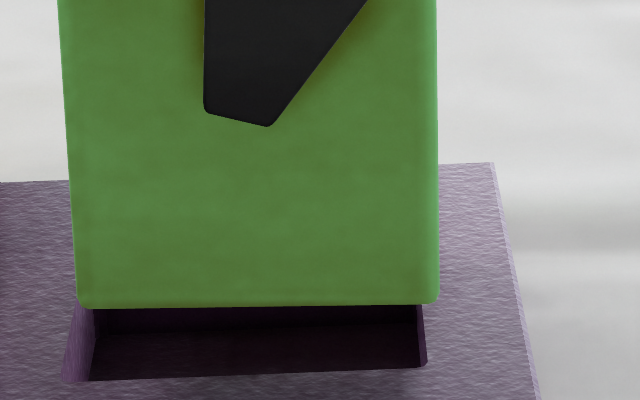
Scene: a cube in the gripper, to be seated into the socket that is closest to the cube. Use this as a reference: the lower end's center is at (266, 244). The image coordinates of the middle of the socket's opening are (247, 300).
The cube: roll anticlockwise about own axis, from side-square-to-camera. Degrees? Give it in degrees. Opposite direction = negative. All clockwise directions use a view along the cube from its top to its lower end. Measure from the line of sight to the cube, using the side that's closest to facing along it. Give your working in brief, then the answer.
Across its lower end, its midline runs from (97, 246) to (435, 241)
Square to the camera, that would run from (97, 250) to (435, 237)
So it's rolled about 4° clockwise
Final answer: -4
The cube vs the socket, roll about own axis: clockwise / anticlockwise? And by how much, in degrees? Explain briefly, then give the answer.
Across its lower end, its midline runs from (97, 246) to (435, 241)
Matched to the socket, that would run from (97, 248) to (435, 239)
So it's rolled about 2° clockwise
Final answer: Clockwise, 2°
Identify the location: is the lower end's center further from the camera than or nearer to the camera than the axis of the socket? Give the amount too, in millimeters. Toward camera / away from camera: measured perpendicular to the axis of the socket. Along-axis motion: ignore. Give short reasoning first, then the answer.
Lower end at (266, 244), socket at (247, 300)
Gap along the axis ≈ 9.9 mm
Pushed straight in, it lands at (269, 295)
Its miss has a component of 3.3 px further from the camera
Scale that way ≈ 2.26 px/mm
Offset = 3.3 / 2.26 = 1.5 mm
Final answer: Further, 1.5 mm
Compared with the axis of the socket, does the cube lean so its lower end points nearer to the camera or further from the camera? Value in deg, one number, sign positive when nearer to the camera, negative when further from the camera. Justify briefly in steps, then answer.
If it were straight, the cube would be seen about 68° from end-on
It's seen about 68° from end-on
Its top leans 68 - 68 = 0°
Final answer: 0
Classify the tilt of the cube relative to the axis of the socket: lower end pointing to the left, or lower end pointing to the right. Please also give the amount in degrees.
Left, 1°
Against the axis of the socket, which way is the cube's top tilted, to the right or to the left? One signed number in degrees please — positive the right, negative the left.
1
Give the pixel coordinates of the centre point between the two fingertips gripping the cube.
(250, 74)
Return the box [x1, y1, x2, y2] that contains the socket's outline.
[58, 228, 428, 382]
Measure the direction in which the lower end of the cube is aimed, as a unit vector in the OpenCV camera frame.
[0.03, 0.94, 0.35]
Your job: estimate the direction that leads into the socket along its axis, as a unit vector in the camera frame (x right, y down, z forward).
[0.04, 0.93, 0.36]
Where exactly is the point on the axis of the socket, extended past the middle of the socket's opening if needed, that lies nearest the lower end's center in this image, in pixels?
(244, 248)
